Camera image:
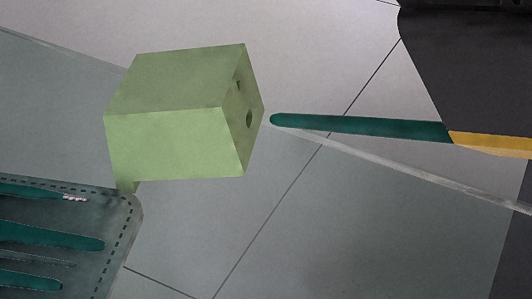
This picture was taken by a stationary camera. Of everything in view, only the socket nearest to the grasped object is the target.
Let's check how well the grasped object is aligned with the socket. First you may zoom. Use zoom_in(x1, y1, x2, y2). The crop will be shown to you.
zoom_in(210, 60, 340, 190)
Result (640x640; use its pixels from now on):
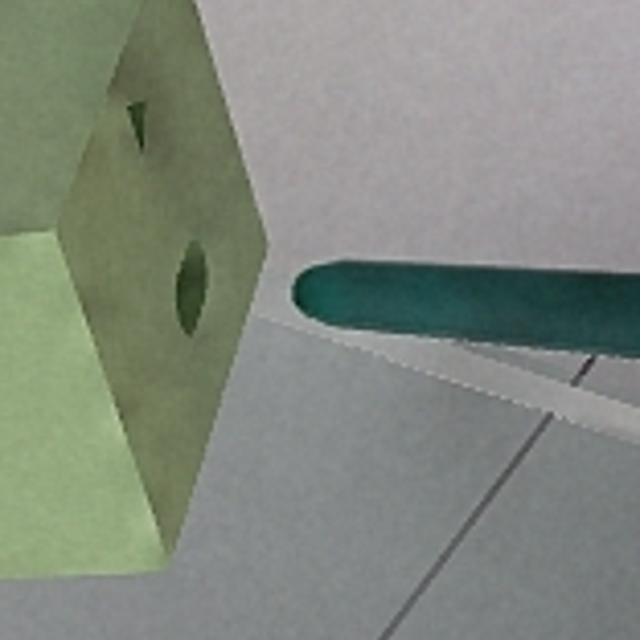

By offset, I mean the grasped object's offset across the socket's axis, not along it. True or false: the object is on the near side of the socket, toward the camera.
False

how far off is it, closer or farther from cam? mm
farther, 1.7 mm

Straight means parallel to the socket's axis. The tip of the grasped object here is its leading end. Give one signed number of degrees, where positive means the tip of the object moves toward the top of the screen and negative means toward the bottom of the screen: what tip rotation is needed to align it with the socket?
-8

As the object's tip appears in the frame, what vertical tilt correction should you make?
Tip tilted down

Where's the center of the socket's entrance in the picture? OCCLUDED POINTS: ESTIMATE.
(191, 287)

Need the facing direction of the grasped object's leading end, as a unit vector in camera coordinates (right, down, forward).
[-0.95, -0.08, 0.29]

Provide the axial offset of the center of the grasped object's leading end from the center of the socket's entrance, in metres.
0.0071 m

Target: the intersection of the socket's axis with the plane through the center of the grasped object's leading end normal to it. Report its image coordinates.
(289, 280)

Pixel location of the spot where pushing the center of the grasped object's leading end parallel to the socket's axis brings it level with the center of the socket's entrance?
(200, 296)
